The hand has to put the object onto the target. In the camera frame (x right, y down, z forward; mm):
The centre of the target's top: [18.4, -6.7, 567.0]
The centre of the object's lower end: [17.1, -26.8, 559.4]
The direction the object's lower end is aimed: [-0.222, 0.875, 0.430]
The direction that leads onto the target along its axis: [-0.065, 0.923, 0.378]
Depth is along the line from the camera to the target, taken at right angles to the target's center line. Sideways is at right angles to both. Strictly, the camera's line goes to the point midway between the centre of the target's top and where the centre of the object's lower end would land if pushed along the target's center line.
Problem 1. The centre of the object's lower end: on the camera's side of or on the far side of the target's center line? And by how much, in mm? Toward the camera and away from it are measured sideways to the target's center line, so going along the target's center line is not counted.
0.4 mm to the far side
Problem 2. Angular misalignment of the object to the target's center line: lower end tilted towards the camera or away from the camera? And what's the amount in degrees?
3.3° away
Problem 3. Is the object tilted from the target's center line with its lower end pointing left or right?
Left
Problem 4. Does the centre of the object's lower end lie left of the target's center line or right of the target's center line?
Left
